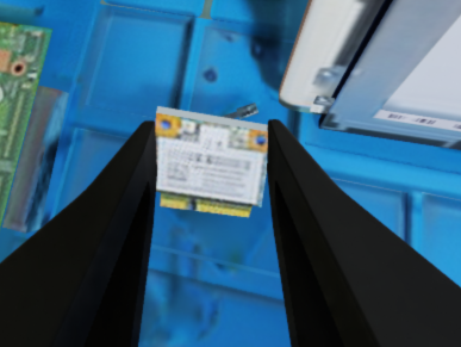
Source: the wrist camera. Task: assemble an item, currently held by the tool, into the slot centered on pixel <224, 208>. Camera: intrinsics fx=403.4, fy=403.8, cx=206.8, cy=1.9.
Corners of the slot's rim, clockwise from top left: (75, 127), (408, 192), (406, 308), (48, 224)

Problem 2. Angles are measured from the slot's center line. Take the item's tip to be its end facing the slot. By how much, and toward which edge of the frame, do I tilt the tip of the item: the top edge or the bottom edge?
35° toward the bottom edge
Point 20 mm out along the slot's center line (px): (221, 219)
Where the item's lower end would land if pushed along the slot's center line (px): (214, 158)
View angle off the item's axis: 37 degrees
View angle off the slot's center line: 8 degrees
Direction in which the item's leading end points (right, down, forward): [0.01, -0.27, 0.96]
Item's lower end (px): (209, 159)

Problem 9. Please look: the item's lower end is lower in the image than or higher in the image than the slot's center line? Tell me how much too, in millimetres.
Higher, 14.8 mm

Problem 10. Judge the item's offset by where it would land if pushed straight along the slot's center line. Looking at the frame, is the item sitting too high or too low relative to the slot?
Too high
